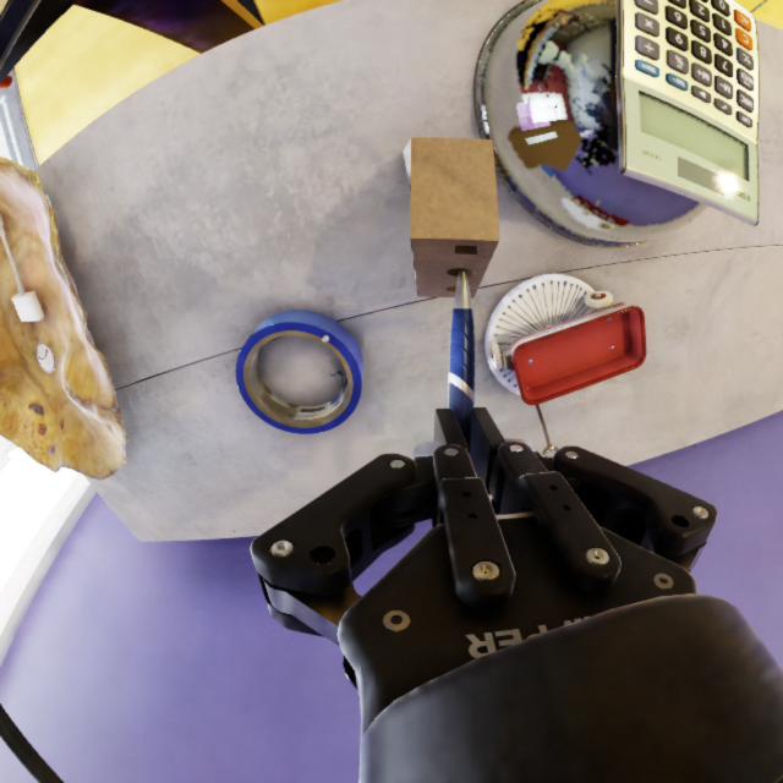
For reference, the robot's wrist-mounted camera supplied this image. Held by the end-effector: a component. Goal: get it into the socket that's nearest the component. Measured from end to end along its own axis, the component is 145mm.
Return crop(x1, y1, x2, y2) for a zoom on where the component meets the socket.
crop(410, 250, 540, 380)
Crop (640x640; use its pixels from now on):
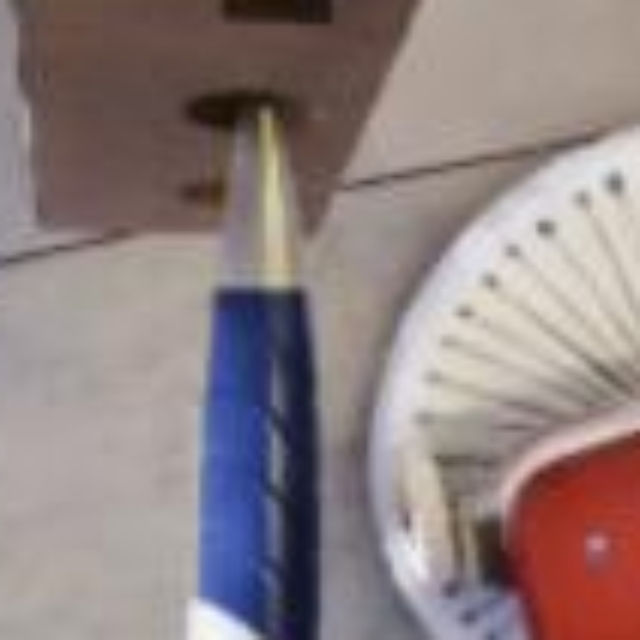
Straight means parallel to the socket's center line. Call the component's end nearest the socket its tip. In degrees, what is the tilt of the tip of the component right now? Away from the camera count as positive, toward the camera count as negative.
-12°
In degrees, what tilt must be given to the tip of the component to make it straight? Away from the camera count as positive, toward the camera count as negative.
+12°
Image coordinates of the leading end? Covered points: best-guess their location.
(259, 109)
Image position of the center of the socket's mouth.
(253, 113)
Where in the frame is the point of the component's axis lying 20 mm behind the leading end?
(260, 340)
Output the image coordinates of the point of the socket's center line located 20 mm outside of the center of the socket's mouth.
(254, 332)
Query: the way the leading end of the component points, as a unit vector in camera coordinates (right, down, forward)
[-0.01, -0.98, -0.20]
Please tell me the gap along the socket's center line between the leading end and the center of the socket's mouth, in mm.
1.4
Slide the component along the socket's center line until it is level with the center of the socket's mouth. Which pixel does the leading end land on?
(259, 94)
